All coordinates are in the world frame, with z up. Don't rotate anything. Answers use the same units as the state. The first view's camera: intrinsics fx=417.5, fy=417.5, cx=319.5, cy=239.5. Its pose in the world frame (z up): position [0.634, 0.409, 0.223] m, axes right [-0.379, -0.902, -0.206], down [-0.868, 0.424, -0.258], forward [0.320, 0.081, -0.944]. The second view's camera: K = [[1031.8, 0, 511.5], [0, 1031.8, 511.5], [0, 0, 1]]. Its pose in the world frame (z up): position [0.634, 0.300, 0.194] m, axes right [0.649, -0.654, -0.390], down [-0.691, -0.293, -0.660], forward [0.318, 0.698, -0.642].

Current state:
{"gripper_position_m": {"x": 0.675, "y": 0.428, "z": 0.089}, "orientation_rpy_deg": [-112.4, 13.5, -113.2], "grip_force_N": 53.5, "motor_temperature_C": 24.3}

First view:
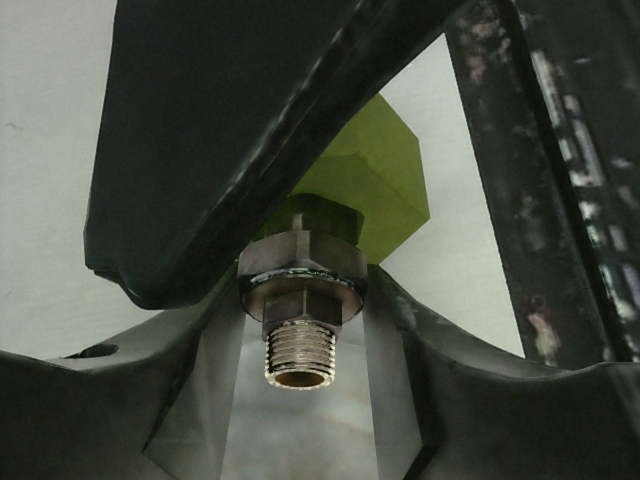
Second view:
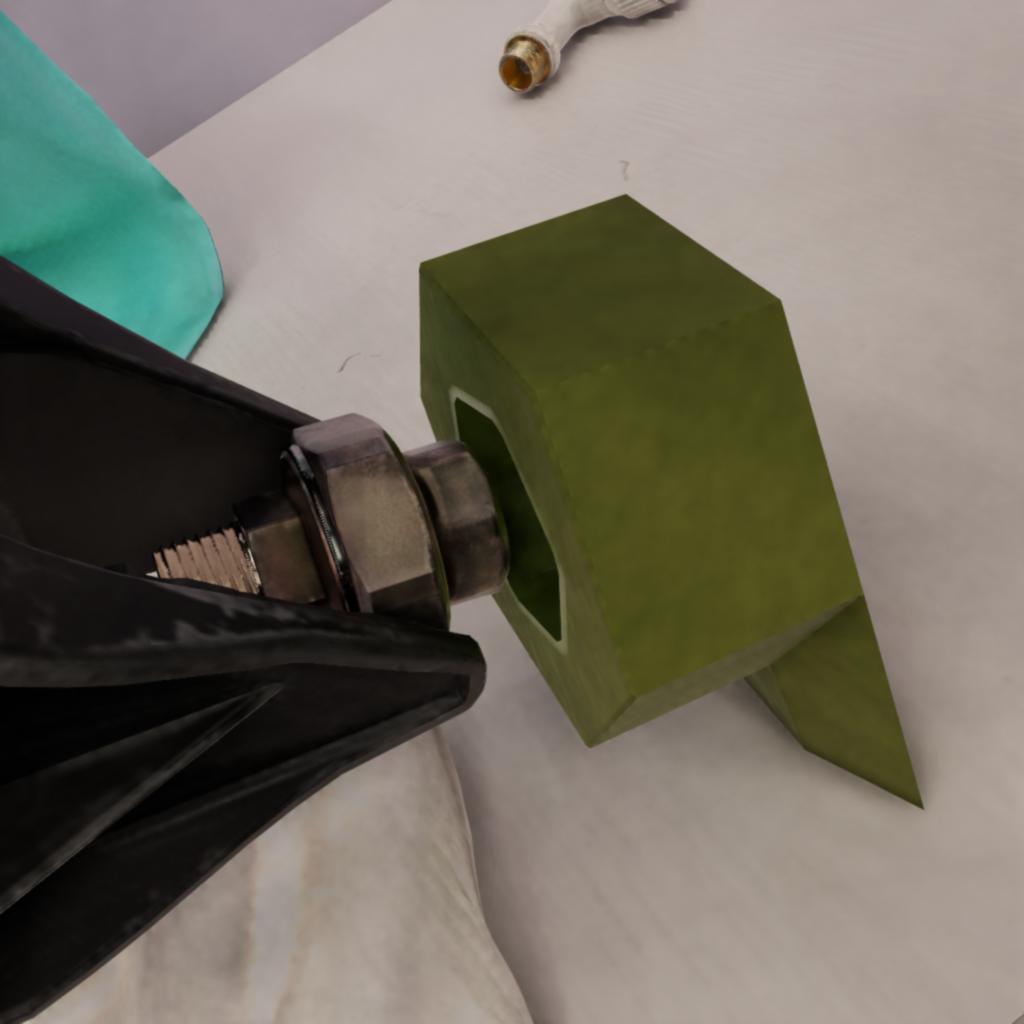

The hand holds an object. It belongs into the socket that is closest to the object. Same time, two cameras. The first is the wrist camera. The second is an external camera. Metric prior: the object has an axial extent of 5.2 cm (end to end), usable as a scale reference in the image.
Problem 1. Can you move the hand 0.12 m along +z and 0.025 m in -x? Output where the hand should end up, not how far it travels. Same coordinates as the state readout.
{"x": 0.650, "y": 0.428, "z": 0.209}
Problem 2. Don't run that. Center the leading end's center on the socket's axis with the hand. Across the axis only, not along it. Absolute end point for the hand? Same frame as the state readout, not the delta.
{"x": 0.674, "y": 0.429, "z": 0.085}
